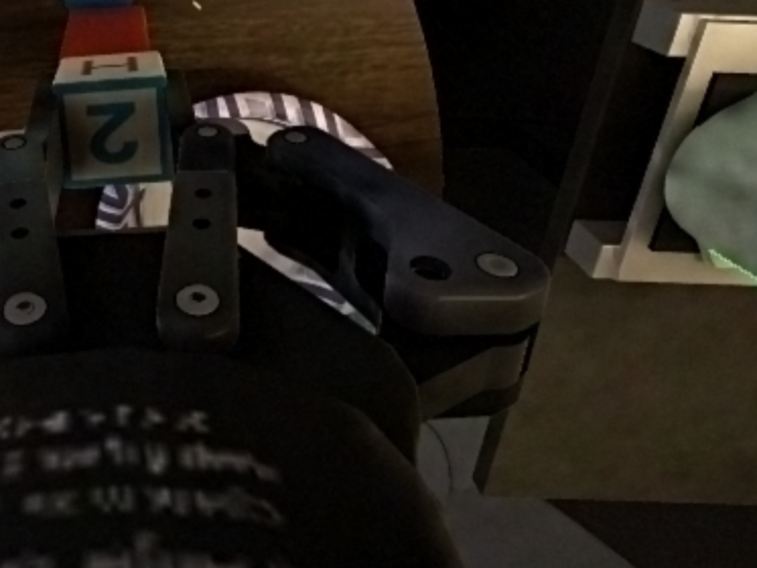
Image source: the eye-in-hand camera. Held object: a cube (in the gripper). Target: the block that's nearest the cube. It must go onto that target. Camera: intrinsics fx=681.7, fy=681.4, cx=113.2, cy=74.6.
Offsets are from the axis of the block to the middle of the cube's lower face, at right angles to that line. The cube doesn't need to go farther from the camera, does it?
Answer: Yes, it does.
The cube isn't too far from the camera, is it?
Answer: No, it isn't.
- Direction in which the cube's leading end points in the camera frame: [0.00, -0.26, 0.97]
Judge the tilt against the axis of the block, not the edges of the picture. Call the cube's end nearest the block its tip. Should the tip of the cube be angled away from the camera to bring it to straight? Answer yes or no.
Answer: no
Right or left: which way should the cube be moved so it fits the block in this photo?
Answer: left
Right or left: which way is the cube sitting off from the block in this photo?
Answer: right
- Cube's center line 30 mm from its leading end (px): (113, 133)
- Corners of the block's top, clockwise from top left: (57, 57), (151, 52), (154, 137), (65, 141)
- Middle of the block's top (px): (107, 98)
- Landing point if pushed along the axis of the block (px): (114, 90)
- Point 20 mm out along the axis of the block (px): (106, 123)
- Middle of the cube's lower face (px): (114, 101)
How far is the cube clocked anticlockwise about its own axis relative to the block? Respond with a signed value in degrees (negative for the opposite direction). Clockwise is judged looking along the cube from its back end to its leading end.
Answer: 2
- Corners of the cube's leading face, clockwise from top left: (60, 57), (159, 49), (165, 143), (70, 150)
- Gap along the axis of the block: 9.1 mm
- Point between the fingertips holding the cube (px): (112, 103)
